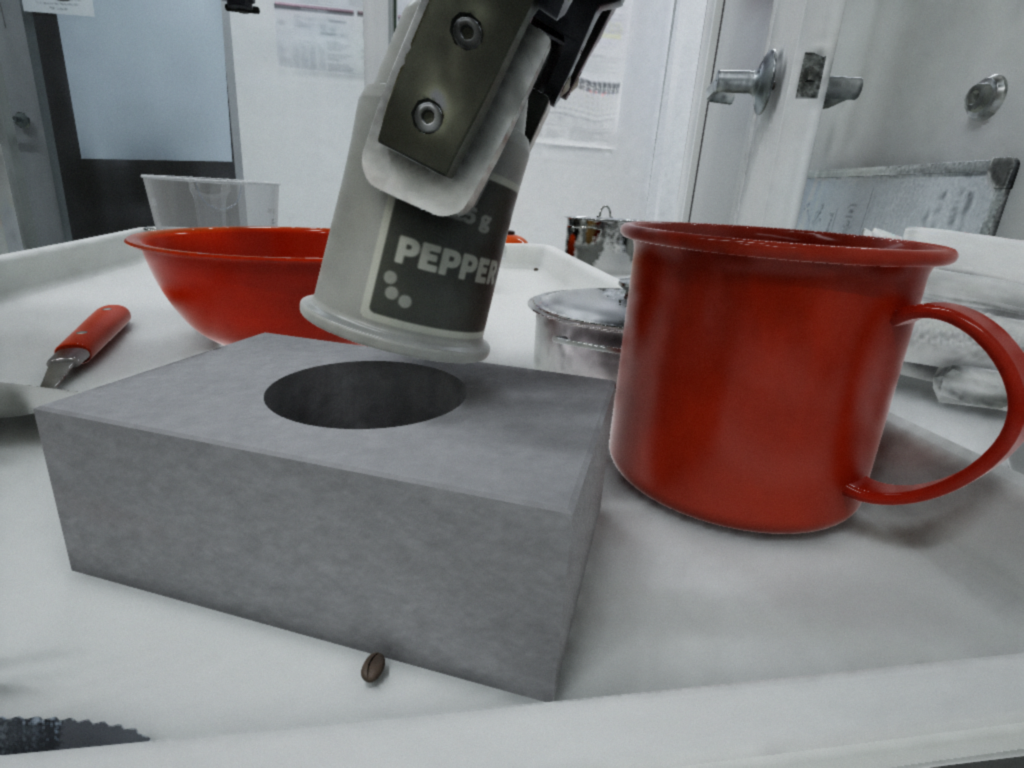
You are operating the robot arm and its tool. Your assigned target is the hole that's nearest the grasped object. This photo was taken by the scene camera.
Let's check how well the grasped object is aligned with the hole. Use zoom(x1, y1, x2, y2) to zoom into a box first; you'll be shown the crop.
zoom(90, 80, 550, 540)
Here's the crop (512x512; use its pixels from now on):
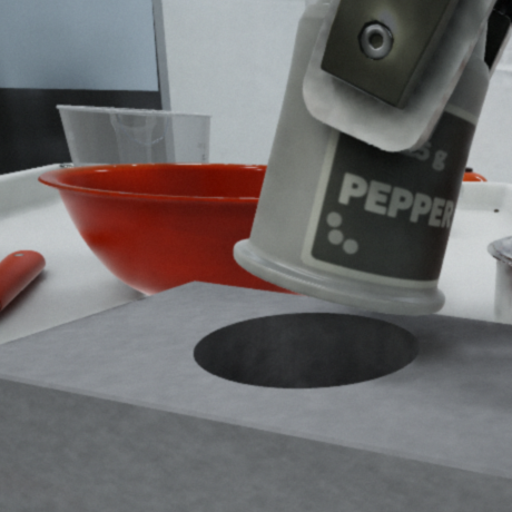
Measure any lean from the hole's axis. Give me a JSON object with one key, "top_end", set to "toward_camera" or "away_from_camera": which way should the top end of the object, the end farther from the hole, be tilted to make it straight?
{"top_end": "toward_camera"}
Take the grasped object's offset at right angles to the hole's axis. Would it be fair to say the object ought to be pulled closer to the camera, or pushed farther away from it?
pulled
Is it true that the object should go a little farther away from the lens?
No
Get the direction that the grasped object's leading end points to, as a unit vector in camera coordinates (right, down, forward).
[-0.28, 0.93, 0.23]
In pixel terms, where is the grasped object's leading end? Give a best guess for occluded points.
x=341, y=281
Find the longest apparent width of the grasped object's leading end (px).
217
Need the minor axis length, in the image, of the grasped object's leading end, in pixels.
43
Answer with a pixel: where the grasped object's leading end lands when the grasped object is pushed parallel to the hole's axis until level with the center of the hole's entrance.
x=342, y=339
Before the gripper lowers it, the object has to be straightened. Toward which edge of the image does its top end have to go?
Left
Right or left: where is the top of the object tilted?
right
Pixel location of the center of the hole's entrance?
x=311, y=344
